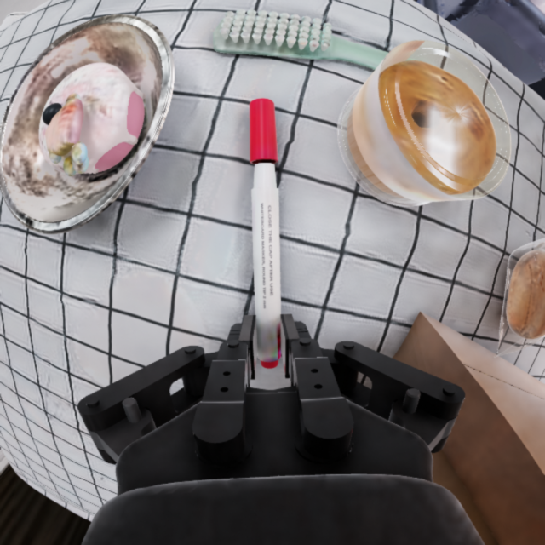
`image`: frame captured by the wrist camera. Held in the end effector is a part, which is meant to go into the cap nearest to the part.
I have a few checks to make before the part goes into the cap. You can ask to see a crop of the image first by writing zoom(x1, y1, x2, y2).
zoom(210, 140, 320, 250)
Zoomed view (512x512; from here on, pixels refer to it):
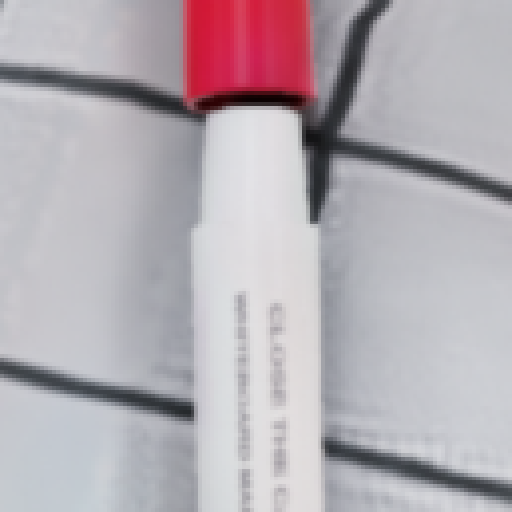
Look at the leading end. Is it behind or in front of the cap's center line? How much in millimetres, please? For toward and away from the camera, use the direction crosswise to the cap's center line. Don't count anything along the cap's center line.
Hard to tell from this view: probably between 3.0 mm in front and 7.0 mm behind. I'd look again from closer, or from another side.
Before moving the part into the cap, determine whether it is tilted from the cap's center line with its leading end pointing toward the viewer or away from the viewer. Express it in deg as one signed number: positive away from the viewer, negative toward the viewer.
1
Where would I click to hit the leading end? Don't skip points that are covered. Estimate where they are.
(252, 115)
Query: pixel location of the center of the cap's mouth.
(249, 103)
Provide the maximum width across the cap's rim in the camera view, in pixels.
112
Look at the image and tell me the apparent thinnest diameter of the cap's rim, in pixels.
23
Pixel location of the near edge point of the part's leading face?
(252, 105)
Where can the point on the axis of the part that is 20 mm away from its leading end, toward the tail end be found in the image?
(256, 277)
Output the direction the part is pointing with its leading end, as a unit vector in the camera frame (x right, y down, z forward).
[-0.02, -0.98, -0.18]
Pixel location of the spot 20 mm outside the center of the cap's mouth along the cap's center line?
(255, 263)
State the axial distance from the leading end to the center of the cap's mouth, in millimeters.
1.9
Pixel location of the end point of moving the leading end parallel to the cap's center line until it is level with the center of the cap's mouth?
(252, 100)
